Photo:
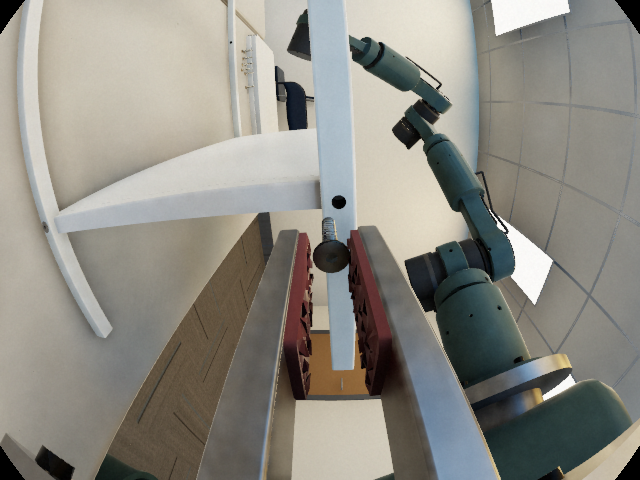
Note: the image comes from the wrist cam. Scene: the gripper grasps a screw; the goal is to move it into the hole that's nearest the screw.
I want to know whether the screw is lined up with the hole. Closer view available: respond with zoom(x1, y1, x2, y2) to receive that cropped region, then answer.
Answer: zoom(280, 180, 380, 280)
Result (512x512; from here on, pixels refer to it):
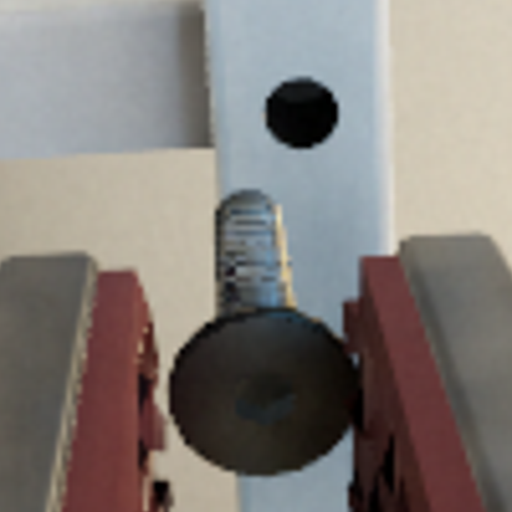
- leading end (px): (247, 218)
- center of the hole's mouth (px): (301, 113)
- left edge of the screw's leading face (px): (213, 219)
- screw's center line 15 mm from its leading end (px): (255, 310)
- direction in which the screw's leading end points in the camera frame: [-0.01, -0.43, 0.90]
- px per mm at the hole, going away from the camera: 11.2
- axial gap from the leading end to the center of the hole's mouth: 20.5 mm
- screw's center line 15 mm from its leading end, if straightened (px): (241, 317)
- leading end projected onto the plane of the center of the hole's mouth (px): (251, 122)

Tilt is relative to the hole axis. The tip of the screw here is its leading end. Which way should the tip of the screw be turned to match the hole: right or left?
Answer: Right

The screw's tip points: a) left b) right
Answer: a

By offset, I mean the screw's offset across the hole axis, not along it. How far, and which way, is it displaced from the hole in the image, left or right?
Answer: 4.2 mm left

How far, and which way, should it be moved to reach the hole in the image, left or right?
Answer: 4.2 mm right

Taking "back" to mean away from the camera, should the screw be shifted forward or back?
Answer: forward

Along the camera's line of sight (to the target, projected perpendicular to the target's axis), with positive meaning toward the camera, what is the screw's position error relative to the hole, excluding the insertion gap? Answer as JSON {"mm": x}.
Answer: {"mm": -0.7}

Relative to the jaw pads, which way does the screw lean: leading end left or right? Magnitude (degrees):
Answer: 0°
